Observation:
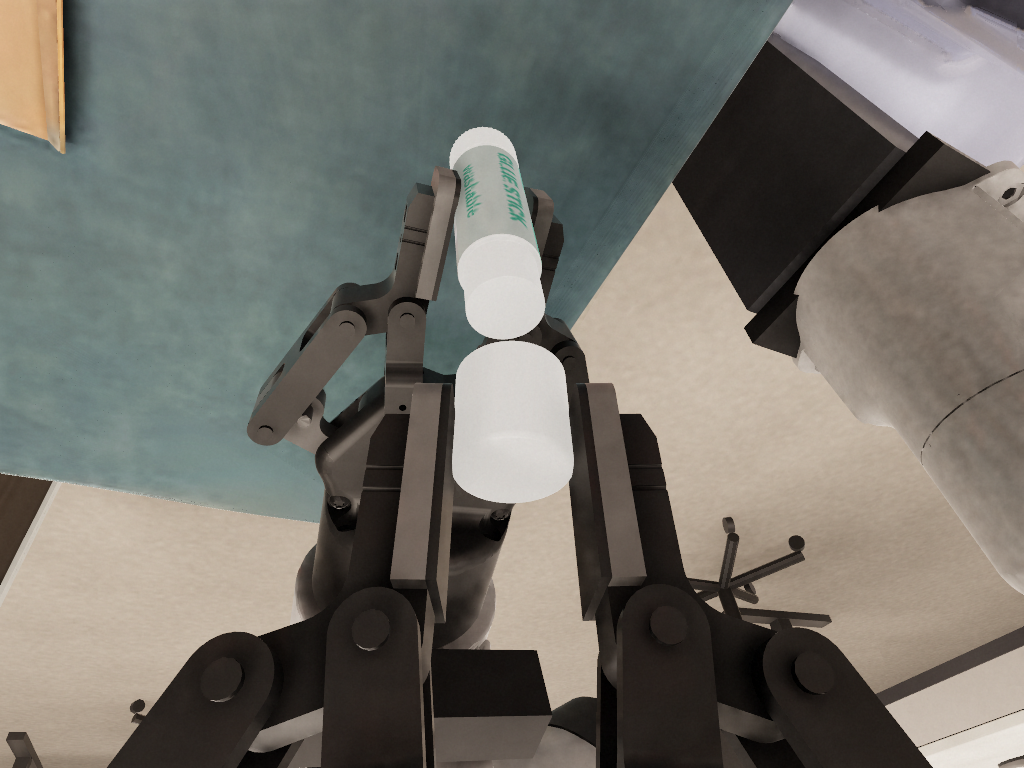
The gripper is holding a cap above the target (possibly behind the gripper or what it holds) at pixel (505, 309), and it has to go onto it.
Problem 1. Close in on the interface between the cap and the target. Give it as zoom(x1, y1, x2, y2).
zoom(280, 140, 660, 520)
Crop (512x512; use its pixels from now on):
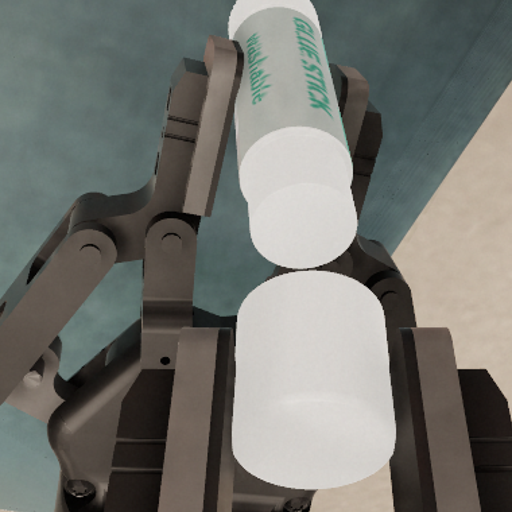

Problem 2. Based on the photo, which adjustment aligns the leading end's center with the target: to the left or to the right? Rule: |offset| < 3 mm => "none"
none

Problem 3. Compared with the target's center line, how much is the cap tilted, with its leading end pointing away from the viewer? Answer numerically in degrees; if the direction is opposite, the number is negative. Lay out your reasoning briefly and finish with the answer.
Leading end at (310, 322)
20 mm back along its center line: (313, 425)
If it were straight, that would be at (325, 422)
The difference has a component of 2.1 px away from the viewer
At about 4.23 px/mm, that's 2.1 / 4.23 = 0.5 mm
Its rear end leans asin(0.5 / 20) = 1° that way, so its leading end points toward the viewer
So: -1

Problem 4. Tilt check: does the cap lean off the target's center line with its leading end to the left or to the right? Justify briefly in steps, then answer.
Leading end at (310, 322)
20 mm back along its center line: (313, 425)
If it were straight, that would be at (325, 422)
The difference has a component of 12.1 px to the left
At about 6.97 px/mm, that's 12.1 / 6.97 = 1.7 mm
Its rear end leans asin(1.7 / 20) = 5° that way, so its leading end points to the right
So: Right

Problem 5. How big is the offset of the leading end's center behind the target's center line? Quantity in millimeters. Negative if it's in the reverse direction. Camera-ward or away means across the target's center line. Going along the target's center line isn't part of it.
-3.9

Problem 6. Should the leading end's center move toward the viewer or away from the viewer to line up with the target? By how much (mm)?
Away, 3.9 mm
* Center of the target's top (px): (304, 229)
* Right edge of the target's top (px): (358, 220)
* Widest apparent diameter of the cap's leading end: 147 px
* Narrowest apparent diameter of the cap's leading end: 99 px
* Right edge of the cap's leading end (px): (384, 316)
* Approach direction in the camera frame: [-0.10, -0.72, 0.69]
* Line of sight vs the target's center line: 39°
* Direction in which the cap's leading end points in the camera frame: [-0.02, -0.74, 0.67]
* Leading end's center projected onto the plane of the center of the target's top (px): (295, 213)
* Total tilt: 5°
